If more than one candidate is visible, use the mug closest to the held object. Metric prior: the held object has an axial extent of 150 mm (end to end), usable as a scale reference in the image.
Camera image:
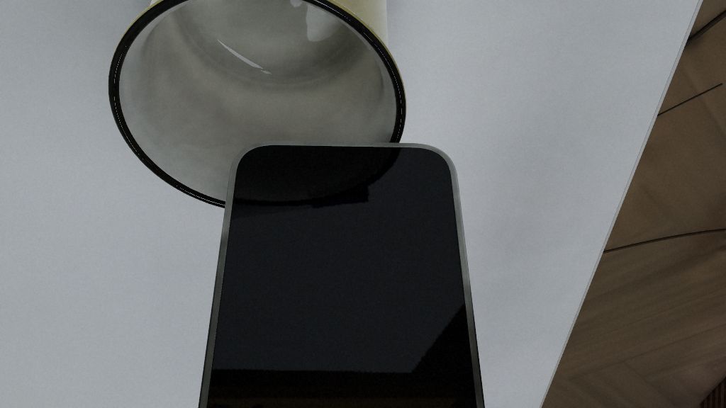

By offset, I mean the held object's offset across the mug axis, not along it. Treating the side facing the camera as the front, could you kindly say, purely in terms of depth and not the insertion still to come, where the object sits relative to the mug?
Behind it
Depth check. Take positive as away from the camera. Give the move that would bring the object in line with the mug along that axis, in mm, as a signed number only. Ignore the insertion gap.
-9.3
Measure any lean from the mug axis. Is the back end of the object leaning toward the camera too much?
No
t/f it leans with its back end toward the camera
false
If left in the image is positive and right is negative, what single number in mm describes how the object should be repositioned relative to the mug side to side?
+29.0 mm
